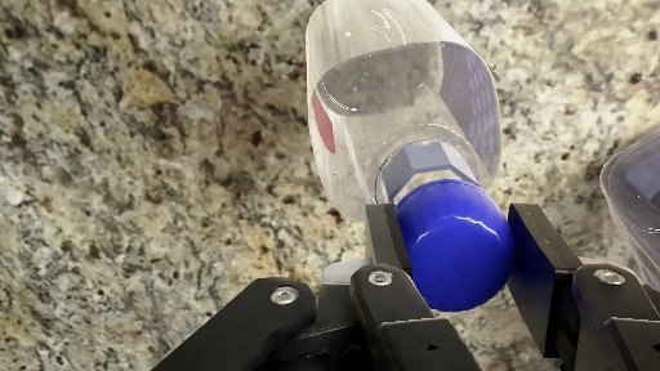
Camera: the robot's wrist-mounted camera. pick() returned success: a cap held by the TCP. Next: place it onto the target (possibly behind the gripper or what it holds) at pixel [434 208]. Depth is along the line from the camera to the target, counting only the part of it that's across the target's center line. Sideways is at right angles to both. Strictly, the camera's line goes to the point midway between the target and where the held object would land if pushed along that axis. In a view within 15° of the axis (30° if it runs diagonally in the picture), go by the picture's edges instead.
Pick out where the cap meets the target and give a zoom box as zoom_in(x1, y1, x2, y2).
zoom_in(330, 140, 540, 350)
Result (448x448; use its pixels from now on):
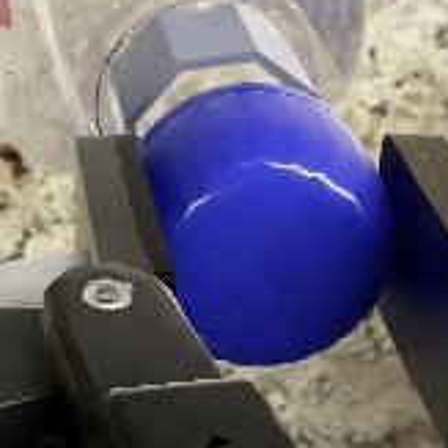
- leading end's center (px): (239, 190)
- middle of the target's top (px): (223, 144)
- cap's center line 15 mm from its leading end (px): (263, 248)
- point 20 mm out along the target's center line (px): (255, 224)
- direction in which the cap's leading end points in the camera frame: [-0.02, -0.40, 0.92]
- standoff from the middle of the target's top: 3.3 mm
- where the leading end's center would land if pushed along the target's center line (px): (235, 177)
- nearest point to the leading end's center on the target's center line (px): (228, 156)
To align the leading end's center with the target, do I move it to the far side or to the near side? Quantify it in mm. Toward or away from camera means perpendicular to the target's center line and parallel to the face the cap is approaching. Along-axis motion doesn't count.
5.2 mm to the near side
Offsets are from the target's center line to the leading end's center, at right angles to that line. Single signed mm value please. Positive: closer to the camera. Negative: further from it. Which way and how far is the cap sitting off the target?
-5.2
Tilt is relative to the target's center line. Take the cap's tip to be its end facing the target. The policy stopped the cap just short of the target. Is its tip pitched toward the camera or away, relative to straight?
Its tip is pitched away from the camera.
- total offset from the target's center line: 5.2 mm
